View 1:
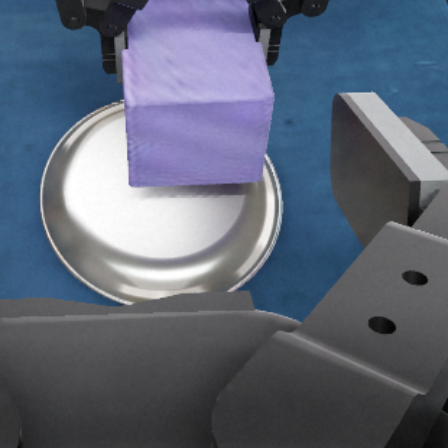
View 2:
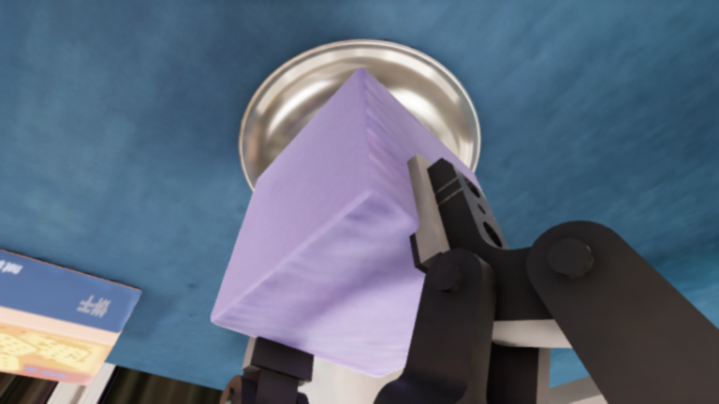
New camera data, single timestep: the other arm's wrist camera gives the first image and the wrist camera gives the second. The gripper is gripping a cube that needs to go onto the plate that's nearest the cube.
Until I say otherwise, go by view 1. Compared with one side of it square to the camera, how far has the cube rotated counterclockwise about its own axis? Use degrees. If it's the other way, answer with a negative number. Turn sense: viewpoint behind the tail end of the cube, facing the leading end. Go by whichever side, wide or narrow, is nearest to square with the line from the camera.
+8

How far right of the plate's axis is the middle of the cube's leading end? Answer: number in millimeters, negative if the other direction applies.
+14.3

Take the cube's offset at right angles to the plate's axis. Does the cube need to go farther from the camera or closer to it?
Closer to the camera, by 16.7 mm.

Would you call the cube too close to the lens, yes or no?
No

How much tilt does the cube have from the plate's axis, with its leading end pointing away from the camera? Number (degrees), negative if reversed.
0
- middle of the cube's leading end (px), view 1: x=188, y=130
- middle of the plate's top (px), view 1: x=160, y=178
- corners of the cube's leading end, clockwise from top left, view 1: x=123, y=83, x=240, y=78, x=262, y=183, x=129, y=189
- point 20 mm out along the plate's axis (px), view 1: x=160, y=158
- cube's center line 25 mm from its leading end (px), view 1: x=189, y=101
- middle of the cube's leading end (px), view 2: x=366, y=174
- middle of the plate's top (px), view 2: x=361, y=179
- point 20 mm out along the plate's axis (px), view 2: x=363, y=203
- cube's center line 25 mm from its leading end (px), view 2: x=368, y=212
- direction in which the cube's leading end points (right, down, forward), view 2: [-0.03, -0.67, 0.74]
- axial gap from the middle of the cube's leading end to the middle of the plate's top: 24.8 mm
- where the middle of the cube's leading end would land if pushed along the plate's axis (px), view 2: x=363, y=146
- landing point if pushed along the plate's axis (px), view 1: x=186, y=155

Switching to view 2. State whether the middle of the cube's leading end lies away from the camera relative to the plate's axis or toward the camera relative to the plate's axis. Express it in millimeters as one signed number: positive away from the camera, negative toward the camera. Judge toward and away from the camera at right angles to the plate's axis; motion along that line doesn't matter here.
-21.9

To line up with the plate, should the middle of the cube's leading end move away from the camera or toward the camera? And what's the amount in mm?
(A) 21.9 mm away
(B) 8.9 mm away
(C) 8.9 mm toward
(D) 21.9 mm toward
A
